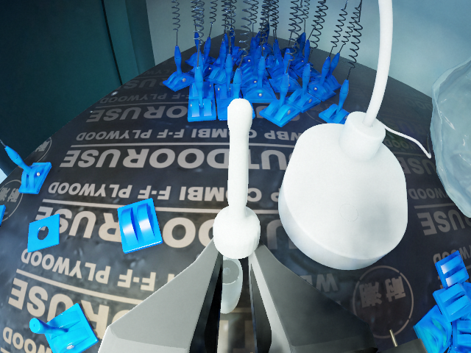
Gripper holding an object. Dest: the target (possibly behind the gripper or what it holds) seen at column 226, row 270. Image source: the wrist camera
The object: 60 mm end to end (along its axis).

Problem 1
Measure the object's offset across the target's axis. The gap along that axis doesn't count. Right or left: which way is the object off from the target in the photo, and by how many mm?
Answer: Right, 4.1 mm
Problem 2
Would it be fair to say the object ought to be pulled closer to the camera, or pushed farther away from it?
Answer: pulled
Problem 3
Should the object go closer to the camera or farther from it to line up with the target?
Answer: Closer
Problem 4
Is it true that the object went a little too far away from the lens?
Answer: Yes
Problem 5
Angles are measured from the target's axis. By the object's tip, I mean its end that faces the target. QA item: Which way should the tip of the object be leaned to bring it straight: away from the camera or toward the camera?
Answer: The tip should be leaned 2° away from the camera.
